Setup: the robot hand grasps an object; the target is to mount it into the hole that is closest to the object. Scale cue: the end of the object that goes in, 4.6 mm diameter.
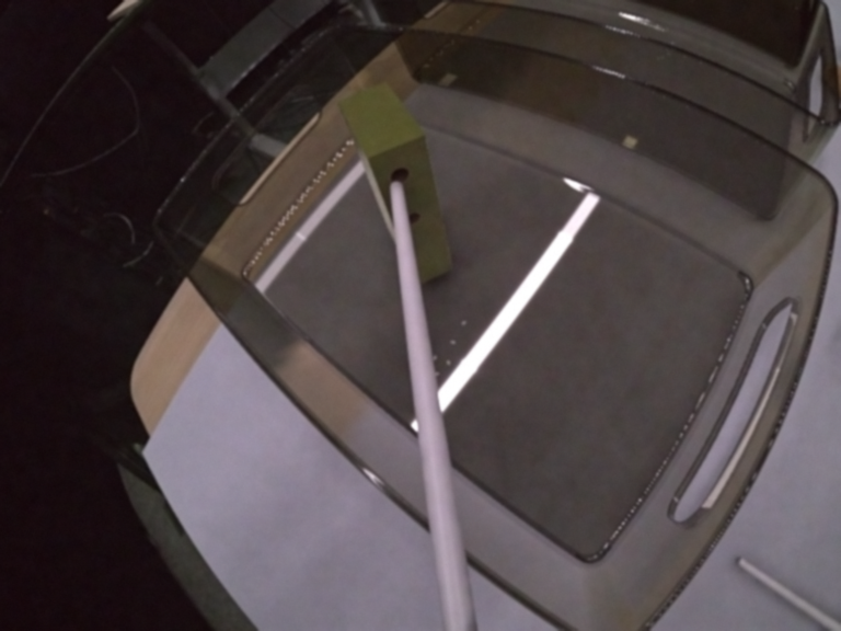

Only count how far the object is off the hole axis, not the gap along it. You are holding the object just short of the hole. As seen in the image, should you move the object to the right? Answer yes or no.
Yes
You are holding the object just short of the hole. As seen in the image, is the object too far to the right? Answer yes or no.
No
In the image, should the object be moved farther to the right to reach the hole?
Yes
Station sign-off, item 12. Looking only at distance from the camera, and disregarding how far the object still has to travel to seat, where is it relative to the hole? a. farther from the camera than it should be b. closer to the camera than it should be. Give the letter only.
a
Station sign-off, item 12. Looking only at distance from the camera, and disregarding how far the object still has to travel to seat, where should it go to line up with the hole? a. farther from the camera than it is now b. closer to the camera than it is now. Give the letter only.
b
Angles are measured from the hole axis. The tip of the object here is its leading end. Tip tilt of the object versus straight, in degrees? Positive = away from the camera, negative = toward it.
+10°
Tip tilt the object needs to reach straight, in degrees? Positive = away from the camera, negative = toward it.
-10°
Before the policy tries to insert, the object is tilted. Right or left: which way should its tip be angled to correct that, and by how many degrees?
Left, 12 degrees
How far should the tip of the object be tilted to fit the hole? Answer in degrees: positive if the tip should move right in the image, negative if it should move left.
-12°
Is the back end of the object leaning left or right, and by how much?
Left, 12°
